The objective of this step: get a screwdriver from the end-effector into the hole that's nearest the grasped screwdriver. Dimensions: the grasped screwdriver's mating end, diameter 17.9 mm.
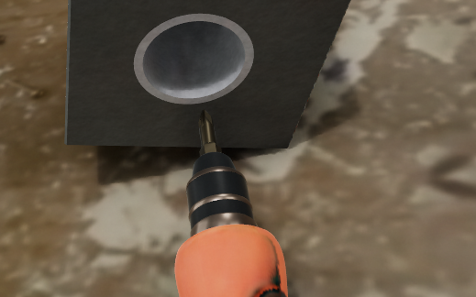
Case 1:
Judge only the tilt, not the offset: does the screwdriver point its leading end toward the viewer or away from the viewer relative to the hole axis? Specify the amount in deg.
toward, 1.4 degrees

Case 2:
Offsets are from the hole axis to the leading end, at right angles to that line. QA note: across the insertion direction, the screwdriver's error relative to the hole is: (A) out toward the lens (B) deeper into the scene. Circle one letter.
B

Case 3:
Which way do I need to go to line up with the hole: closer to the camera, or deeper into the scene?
Closer to the camera.
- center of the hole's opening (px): (194, 62)
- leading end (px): (203, 110)
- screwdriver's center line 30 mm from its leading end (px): (225, 243)
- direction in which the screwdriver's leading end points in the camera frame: [-0.11, -0.75, 0.65]
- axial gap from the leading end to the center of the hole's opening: 2.1 mm
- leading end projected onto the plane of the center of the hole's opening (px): (202, 103)
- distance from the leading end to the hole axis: 11.5 mm
